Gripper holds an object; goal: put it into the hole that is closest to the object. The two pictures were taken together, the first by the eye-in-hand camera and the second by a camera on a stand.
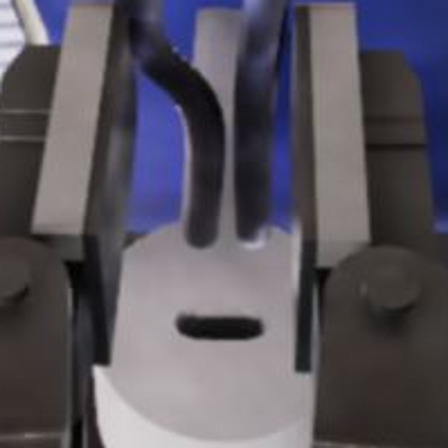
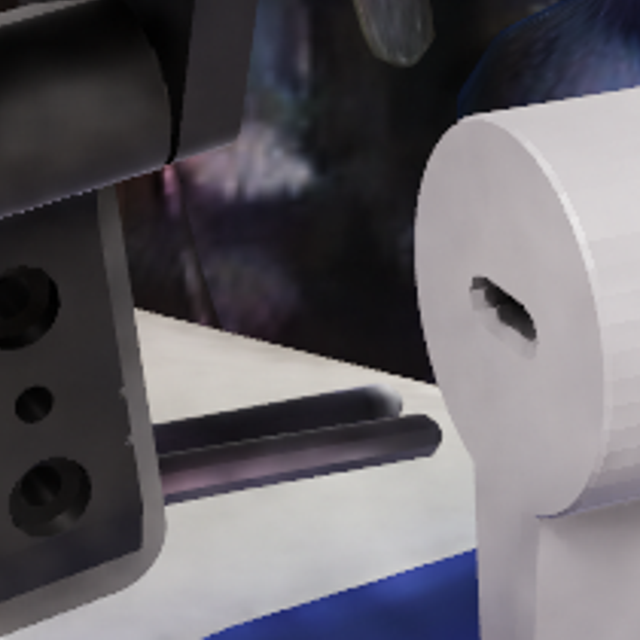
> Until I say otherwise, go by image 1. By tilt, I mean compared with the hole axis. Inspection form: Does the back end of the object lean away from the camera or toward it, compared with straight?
The back end leans 2° toward the camera.
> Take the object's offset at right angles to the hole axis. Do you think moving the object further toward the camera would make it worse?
No
